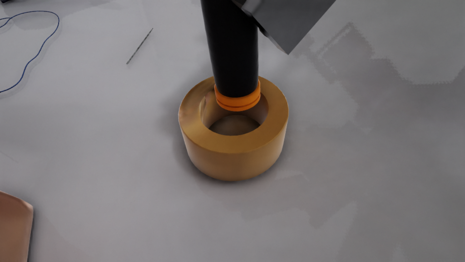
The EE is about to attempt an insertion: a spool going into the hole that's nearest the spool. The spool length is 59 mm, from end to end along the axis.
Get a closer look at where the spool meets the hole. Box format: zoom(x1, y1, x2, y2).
zoom(160, 0, 360, 200)
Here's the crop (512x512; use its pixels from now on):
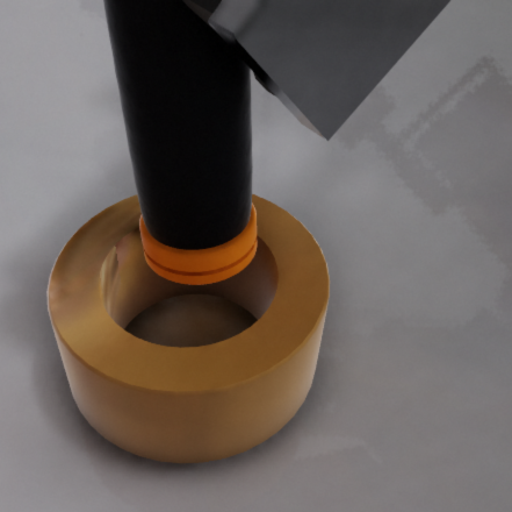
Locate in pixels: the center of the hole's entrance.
(189, 276)
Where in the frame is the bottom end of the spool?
(200, 247)
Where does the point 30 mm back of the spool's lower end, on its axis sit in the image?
(182, 62)
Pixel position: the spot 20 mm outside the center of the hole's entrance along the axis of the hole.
(186, 172)
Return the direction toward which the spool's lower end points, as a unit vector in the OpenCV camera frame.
[0.09, 0.67, 0.73]
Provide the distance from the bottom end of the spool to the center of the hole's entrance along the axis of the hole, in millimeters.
2.7 mm
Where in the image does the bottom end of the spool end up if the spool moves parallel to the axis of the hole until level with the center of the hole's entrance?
(200, 260)
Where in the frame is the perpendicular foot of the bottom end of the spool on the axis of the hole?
(188, 263)
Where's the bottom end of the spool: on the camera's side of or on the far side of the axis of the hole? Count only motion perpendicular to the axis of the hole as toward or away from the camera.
far side
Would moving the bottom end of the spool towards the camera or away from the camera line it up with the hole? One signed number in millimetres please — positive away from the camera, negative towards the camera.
-3.4
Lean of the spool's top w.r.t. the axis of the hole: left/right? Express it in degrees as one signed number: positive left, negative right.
4
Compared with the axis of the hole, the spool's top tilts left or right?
left
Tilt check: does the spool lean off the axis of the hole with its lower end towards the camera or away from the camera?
towards
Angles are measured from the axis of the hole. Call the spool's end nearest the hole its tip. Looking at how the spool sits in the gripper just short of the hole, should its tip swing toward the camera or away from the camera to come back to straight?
Its tip should swing 4° away from the camera.
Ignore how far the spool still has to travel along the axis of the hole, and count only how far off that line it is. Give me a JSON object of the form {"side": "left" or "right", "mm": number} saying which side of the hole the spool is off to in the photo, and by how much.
{"side": "right", "mm": 1.8}
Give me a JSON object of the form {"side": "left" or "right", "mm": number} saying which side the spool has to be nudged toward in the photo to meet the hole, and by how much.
{"side": "left", "mm": 1.8}
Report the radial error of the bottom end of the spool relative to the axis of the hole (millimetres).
3.9 mm
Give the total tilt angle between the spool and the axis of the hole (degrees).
5°
